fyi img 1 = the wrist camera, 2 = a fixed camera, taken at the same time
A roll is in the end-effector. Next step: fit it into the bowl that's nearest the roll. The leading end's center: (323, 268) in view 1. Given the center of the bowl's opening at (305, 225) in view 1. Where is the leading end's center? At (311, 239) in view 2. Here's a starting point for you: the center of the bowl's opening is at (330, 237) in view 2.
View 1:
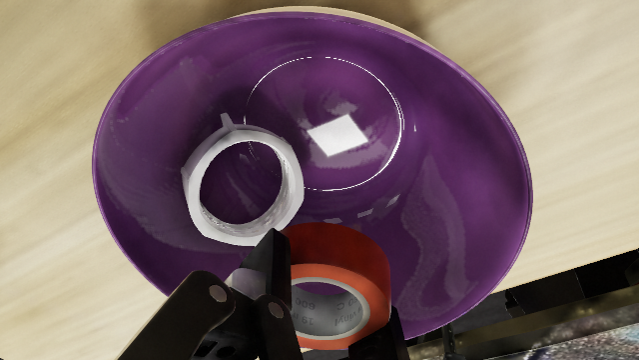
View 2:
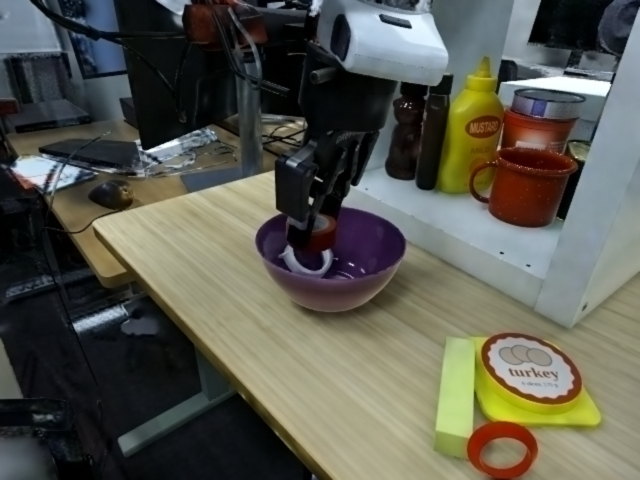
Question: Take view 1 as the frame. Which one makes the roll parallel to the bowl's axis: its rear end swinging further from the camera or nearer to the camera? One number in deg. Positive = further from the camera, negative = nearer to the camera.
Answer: -1.3

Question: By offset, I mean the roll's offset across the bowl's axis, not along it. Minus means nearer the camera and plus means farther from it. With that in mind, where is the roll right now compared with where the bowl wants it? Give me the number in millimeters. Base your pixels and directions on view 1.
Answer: +19.9 mm

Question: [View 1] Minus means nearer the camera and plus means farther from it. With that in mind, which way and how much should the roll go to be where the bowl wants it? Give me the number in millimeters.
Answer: -19.9 mm

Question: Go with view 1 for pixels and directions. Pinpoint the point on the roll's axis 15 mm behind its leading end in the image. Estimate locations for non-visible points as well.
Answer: (319, 300)

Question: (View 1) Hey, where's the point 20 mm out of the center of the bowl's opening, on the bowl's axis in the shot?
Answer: (298, 267)

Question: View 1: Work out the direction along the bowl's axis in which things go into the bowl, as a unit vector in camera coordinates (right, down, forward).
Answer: [0.10, -0.62, 0.78]

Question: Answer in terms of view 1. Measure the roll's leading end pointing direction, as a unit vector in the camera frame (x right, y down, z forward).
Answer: [0.09, -0.63, 0.77]

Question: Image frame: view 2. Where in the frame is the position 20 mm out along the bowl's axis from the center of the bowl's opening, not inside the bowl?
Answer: (331, 220)

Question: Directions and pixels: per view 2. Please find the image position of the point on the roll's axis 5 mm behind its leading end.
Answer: (311, 235)

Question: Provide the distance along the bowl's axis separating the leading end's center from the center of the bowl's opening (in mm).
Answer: 1.7 mm

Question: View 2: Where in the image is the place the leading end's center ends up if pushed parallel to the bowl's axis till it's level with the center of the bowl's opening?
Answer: (311, 241)

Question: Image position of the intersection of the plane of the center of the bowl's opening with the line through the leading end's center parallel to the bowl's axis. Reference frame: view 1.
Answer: (323, 265)

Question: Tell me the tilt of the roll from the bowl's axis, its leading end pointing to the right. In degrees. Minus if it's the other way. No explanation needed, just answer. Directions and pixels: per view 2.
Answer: 1.2
